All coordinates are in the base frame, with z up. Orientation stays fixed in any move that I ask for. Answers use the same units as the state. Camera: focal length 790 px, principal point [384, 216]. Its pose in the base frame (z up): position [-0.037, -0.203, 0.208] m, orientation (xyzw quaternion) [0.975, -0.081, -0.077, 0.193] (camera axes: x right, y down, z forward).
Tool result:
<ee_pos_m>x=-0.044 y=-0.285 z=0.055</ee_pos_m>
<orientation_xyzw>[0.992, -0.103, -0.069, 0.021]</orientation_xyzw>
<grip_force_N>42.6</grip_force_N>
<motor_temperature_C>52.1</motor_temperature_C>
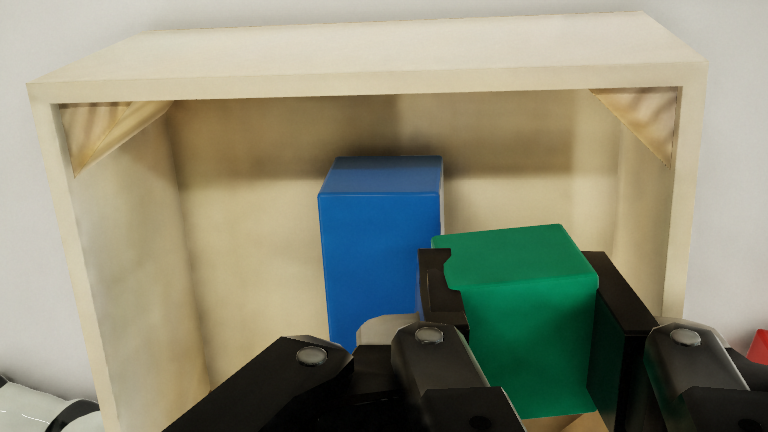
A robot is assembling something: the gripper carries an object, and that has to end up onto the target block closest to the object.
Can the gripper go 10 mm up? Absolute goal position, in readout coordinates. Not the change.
x=-0.044 y=-0.285 z=0.065

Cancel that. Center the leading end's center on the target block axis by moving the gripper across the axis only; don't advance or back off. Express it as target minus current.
x=-0.030 y=-0.007 z=0.000

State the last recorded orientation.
[0.992, -0.103, -0.069, 0.021]
